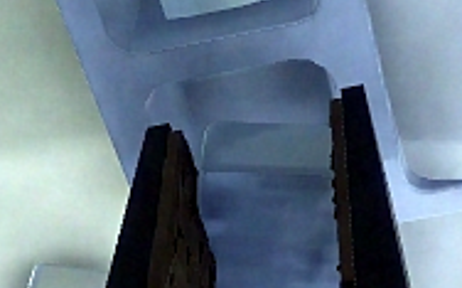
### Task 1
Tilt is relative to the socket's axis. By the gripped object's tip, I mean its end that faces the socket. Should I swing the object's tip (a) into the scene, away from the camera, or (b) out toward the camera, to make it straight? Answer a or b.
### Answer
b
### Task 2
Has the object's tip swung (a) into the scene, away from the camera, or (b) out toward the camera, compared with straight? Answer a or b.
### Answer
a
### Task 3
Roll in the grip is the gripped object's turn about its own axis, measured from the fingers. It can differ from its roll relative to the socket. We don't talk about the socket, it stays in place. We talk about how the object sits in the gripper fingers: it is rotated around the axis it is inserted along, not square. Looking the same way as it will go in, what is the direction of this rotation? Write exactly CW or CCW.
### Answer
CW
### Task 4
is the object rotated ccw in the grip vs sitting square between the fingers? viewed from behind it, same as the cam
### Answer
no
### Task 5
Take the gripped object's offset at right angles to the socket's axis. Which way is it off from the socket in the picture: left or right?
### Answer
Right
